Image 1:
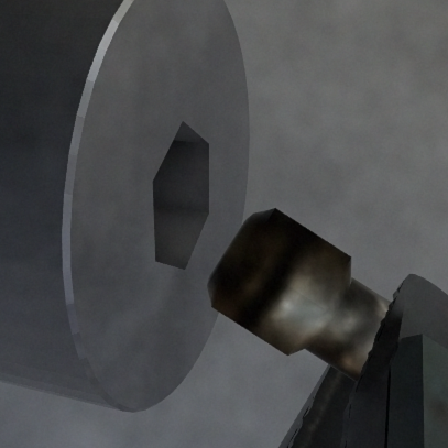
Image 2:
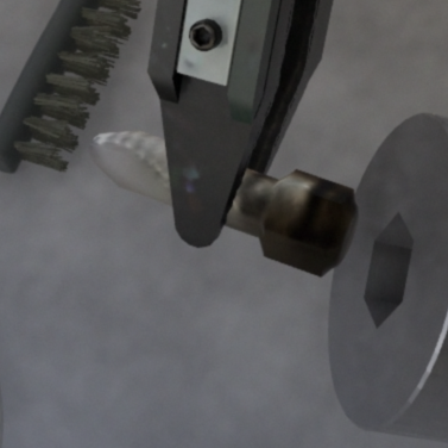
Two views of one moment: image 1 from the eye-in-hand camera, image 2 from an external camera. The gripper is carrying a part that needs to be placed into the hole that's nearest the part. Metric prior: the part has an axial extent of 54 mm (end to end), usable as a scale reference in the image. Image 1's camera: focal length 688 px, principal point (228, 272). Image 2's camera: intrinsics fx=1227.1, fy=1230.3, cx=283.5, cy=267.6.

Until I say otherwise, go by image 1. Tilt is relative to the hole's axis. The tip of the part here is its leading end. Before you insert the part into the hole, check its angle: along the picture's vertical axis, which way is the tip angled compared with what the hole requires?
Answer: Up
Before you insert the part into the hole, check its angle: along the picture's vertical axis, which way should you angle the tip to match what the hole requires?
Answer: Down
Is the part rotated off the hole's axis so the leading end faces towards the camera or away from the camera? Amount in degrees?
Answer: towards, 17 degrees
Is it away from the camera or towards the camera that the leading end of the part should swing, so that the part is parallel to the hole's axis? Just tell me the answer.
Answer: away
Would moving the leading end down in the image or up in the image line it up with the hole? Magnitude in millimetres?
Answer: up, 5.9 mm
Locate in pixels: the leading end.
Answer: (227, 247)
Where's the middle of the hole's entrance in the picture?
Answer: (183, 198)
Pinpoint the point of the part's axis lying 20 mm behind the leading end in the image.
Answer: (348, 325)
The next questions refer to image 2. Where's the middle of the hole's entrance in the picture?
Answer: (387, 270)
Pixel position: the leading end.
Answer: (349, 237)
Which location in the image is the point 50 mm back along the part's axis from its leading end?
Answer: (114, 153)
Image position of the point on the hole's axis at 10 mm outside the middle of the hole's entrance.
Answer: (339, 260)
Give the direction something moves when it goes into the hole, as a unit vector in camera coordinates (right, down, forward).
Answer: [0.94, 0.18, 0.30]
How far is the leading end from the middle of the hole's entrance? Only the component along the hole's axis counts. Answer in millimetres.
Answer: 7.5 mm
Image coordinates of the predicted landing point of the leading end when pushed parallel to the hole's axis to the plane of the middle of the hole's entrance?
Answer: (385, 244)
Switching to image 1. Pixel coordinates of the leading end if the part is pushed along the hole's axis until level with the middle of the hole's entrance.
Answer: (177, 240)
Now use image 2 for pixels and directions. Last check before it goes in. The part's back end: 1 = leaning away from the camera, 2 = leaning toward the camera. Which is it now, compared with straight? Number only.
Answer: 1
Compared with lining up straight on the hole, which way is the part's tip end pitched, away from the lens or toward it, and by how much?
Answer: Toward the lens, 29°
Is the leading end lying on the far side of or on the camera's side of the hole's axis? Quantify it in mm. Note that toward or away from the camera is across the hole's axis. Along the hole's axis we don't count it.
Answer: far side, 3.6 mm
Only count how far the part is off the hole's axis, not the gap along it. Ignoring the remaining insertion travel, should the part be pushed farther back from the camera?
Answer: No.
